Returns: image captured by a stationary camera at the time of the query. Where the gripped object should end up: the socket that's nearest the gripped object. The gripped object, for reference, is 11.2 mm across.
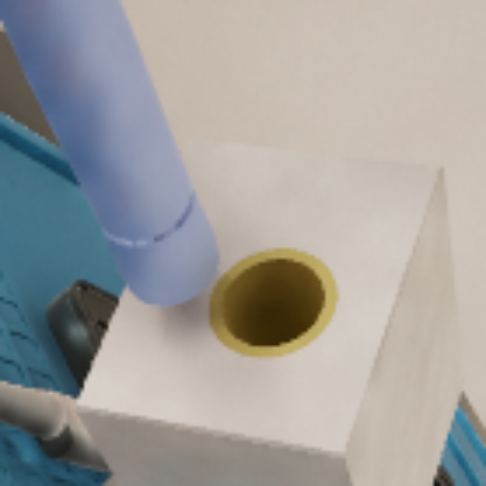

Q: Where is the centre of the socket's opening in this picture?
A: (272, 302)
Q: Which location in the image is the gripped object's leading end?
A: (175, 272)
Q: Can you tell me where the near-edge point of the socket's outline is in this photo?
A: (287, 343)
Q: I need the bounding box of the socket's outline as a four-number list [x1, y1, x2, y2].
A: [221, 259, 324, 347]
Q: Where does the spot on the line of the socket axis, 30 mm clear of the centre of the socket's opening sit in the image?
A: (208, 90)
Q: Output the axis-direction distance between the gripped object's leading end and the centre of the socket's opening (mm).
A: 4.4
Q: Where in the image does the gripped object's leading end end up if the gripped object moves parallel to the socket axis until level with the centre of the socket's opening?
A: (185, 298)
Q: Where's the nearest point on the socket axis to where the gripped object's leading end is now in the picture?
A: (264, 276)
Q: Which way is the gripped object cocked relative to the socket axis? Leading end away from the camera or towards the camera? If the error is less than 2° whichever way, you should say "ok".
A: ok
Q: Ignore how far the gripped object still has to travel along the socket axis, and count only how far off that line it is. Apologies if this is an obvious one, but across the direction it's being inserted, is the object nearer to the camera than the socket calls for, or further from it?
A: further
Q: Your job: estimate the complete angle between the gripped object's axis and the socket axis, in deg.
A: 2
